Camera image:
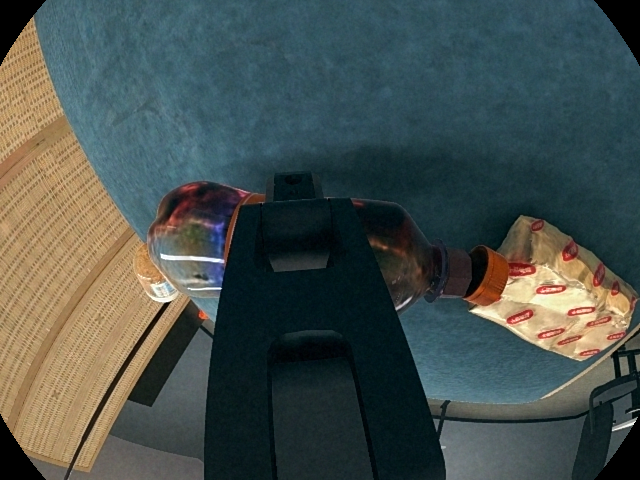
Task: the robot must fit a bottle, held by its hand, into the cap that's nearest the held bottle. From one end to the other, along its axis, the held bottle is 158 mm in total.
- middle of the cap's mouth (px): (471, 271)
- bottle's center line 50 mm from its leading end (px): (365, 263)
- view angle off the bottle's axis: 62°
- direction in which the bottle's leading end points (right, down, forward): [0.99, 0.13, -0.09]
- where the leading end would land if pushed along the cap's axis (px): (472, 280)
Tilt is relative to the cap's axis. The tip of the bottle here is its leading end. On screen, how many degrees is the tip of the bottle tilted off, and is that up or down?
15°, up
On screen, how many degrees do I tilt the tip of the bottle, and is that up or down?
15°, down
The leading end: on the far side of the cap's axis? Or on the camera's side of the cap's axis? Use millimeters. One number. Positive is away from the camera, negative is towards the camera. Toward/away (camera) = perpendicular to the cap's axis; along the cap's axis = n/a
-5.1
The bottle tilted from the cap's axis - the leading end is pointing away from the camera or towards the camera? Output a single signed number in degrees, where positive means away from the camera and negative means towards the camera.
+2
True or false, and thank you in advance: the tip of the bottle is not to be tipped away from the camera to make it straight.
True
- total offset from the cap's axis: 6.4 mm
